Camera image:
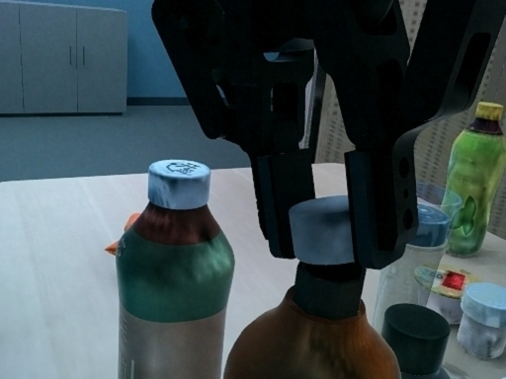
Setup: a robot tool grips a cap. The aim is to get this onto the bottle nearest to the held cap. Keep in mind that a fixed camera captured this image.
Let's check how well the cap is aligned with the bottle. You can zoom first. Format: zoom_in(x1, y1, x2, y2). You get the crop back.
zoom_in(280, 160, 440, 320)
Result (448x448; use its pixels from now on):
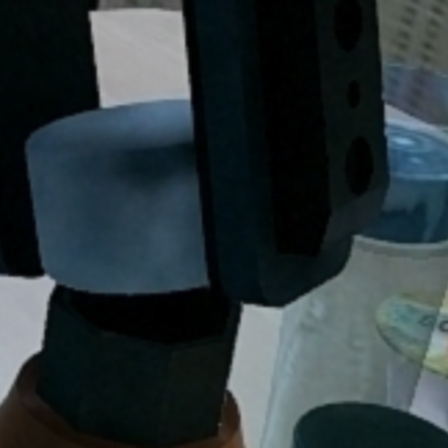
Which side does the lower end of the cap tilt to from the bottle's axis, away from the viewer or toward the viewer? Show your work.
If it were straight, the cap would be seen about 65° from end-on
It's seen about 73° from end-on
Its rear end leans 73 - 65 = 8° away from the viewer, so its lower end points toward the viewer
Answer: toward
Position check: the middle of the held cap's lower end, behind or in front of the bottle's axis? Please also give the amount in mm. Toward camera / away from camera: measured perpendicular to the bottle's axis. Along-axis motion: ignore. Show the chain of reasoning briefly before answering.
Lower end at (161, 257), bottle at (146, 301)
Gap along the axis ≈ 4.1 mm
Pushed straight on, it lands at (156, 286)
Its miss has a component of 15.9 px away from the viewer
Scale that way ≈ 3.57 px/mm
Offset = 15.9 / 3.57 = 4.5 mm
Answer: 4.5 mm behind
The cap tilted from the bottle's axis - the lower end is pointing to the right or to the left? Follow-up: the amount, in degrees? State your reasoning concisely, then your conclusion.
Lower end at (161, 257)
10 mm back along its center line: (151, 179)
If it were straight, that would be at (173, 183)
The difference has a component of 22.2 px to the left
At about 8.29 px/mm, that's 22.2 / 8.29 = 2.7 mm
Its rear end leans asin(2.7 / 10) = 16° that way, so its lower end points to the right
Answer: 16° right
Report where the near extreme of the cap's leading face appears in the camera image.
(151, 296)
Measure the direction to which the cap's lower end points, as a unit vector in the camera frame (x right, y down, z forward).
[0.15, 0.98, 0.16]
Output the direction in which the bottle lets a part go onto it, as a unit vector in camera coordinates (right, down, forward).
[-0.09, 0.94, 0.33]
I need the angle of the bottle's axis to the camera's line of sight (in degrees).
64
